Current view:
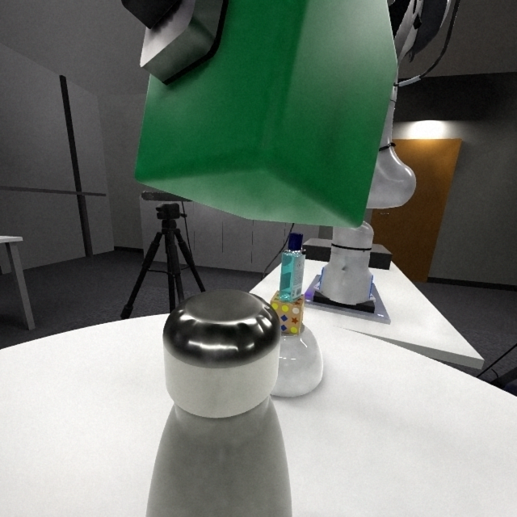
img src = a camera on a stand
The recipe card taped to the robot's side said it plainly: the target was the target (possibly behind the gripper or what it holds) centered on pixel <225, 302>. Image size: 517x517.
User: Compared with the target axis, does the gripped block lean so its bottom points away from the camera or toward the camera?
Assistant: Toward
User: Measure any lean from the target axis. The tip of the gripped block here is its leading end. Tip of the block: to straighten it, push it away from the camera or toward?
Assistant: Away
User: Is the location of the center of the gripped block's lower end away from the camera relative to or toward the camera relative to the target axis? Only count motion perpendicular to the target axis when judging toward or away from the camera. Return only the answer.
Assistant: Toward
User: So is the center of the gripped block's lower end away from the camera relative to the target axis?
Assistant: No
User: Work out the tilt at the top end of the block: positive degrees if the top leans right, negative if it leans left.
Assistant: +9.2°
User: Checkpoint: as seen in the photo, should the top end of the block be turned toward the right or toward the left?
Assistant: left
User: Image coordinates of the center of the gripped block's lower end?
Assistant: (251, 206)
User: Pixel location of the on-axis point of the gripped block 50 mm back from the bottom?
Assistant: (285, 32)
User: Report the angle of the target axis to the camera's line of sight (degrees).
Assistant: 64.4°
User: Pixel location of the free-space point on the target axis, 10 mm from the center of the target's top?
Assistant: (225, 277)
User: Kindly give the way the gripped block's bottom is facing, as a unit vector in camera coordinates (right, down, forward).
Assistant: [-0.19, 0.98, 0.06]
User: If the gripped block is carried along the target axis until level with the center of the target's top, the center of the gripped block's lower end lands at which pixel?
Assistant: (247, 313)
